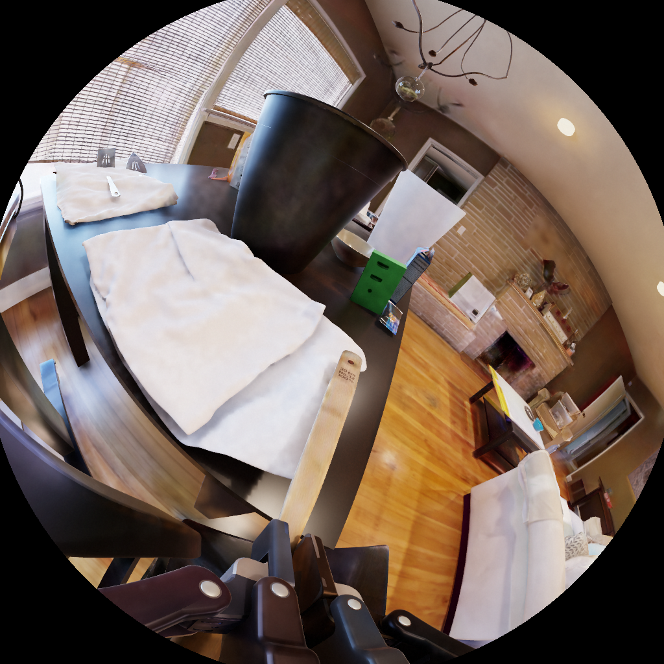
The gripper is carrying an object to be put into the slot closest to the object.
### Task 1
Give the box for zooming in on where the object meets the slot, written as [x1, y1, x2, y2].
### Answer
[270, 240, 480, 450]
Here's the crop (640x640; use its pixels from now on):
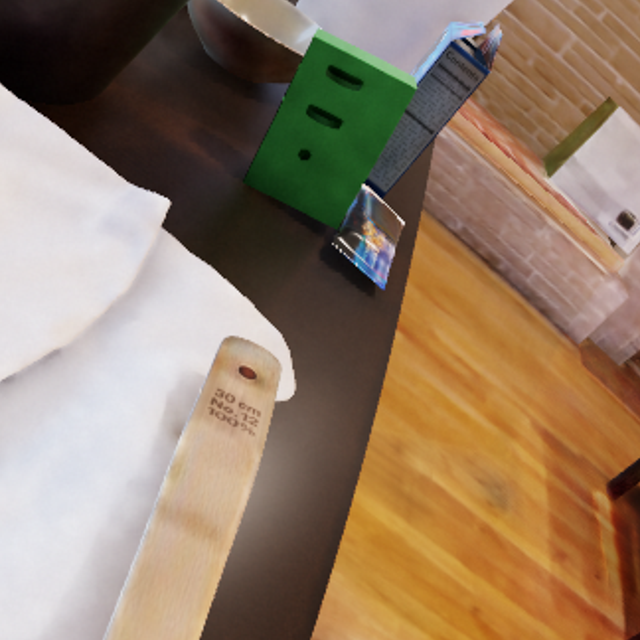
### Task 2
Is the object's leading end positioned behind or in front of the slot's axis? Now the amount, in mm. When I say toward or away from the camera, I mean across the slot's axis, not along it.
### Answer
behind, 5.3 mm
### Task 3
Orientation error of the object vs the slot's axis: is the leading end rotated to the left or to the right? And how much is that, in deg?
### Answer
left, 0.1 degrees
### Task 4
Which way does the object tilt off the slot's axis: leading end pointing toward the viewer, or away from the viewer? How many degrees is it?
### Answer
away, 7.8 degrees
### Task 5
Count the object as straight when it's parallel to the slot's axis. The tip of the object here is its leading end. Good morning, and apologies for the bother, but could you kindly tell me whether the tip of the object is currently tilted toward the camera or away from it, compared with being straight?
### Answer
Away
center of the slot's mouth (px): (323, 117)
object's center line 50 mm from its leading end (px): (225, 434)
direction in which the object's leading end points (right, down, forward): [0.22, -0.38, 0.90]
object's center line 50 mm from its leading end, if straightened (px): (218, 451)
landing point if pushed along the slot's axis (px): (322, 125)
